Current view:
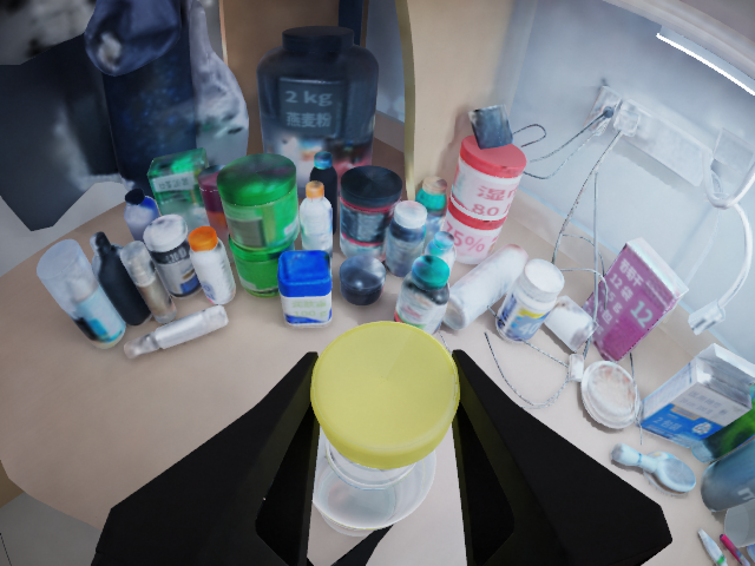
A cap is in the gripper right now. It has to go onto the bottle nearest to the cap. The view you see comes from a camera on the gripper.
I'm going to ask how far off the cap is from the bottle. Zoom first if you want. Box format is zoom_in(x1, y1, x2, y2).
zoom_in(260, 310, 490, 540)
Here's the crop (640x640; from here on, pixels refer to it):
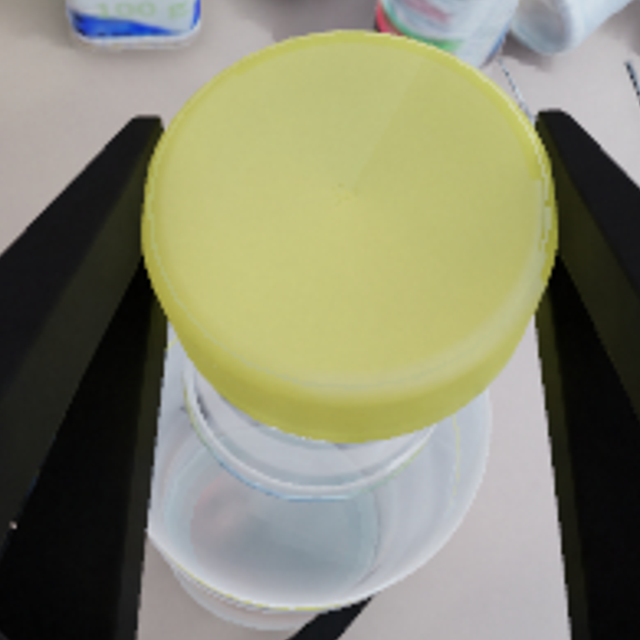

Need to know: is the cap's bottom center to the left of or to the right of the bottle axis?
Right

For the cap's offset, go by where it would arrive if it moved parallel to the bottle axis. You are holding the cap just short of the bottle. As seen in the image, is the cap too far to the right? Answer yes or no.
Yes

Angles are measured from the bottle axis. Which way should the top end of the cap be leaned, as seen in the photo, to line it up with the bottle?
Right

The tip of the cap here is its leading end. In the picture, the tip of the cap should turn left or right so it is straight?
left

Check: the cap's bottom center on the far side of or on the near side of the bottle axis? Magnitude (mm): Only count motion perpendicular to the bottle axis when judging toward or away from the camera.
Near side, 2.5 mm

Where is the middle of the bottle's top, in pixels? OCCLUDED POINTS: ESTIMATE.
[328, 322]

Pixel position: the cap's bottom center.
[350, 264]

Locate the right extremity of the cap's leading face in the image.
[534, 297]

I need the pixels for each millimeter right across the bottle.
7.3

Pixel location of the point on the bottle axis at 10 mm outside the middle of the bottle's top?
[334, 297]

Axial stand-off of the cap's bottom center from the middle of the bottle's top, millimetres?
27.9 mm

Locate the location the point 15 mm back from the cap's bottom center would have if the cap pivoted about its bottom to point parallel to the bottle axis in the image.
[364, 208]

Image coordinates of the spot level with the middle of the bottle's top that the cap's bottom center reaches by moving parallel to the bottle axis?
[330, 340]
